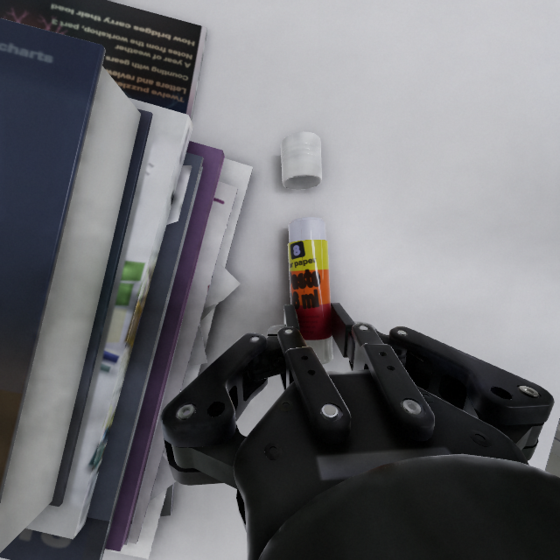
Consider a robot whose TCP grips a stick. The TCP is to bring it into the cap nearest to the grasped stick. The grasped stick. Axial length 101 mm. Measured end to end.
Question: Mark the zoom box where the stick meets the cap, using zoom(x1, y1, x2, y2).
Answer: zoom(180, 110, 430, 360)
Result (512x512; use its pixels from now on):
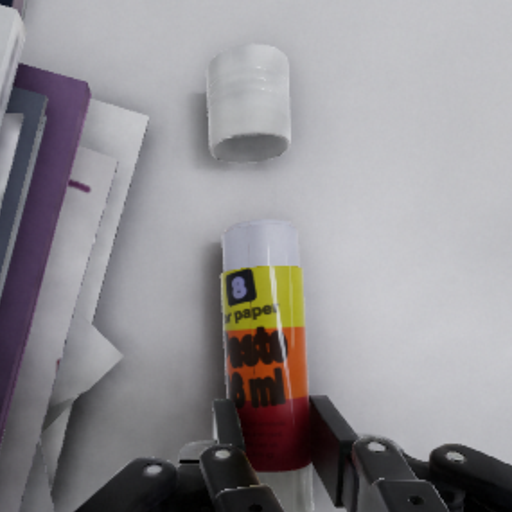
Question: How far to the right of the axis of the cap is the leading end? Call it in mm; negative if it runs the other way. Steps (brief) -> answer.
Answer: Leading end at [259, 226], cap at [250, 149]
Gap along the axis ≈ 28.3 mm
Pushed straight in, it lands at [256, 146]
Its miss has a component of 6.3 px right
Scale that way ≈ 2.83 px/mm
Offset = 6.3 / 2.83 = 2.2 mm
Final answer: 2.2
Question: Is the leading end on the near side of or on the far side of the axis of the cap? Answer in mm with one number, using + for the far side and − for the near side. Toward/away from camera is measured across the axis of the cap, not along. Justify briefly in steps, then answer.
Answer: Leading end at [259, 226], cap at [250, 149]
Gap along the axis ≈ 28.3 mm
Pushed straight in, it lands at [256, 146]
Its miss has a component of 2.3 px to the near side
Scale that way ≈ 1.07 px/mm
Offset = 2.3 / 1.07 = 2.1 mm
Final answer: -2.1
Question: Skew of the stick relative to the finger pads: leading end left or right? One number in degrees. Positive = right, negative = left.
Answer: -1
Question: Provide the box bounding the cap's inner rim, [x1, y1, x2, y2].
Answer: [212, 133, 288, 162]
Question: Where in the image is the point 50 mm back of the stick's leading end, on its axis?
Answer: [266, 366]
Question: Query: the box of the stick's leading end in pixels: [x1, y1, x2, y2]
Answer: [225, 218, 293, 234]
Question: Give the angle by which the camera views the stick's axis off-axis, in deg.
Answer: 77°
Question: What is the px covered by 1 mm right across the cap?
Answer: 2.8
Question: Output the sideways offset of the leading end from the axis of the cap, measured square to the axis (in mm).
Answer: 3.1 mm
